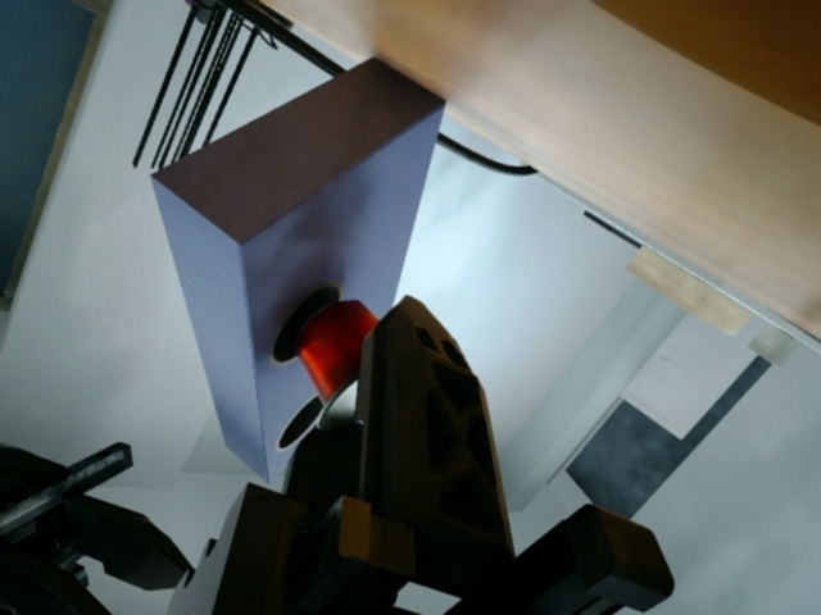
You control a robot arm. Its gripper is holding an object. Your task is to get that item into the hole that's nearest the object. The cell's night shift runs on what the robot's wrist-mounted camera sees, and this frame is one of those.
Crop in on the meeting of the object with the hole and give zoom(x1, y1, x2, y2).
zoom(230, 220, 420, 410)
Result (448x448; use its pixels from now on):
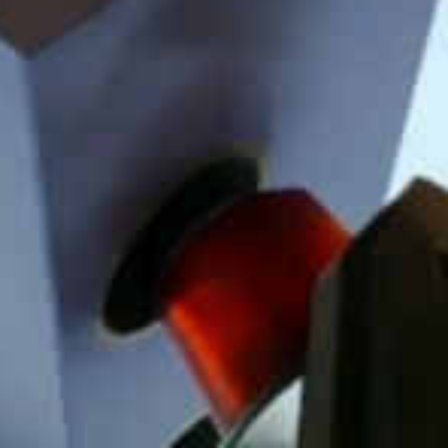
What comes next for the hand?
Tilt the object's rear end 13° up in the image and 5° away from the camera, pivoting on its leading end. Shift the object 4 mm down in the image. Then push it straight in.
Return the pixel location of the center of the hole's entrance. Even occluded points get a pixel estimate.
[184, 245]
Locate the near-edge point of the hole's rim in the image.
[149, 219]
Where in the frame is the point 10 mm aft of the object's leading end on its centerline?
[262, 289]
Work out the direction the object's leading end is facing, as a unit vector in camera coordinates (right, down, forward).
[-0.61, -0.72, 0.34]
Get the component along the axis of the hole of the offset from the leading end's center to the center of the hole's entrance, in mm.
2 mm
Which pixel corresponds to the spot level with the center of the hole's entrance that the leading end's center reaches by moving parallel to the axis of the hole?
[205, 221]
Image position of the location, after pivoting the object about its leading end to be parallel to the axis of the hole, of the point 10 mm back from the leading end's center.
[277, 277]
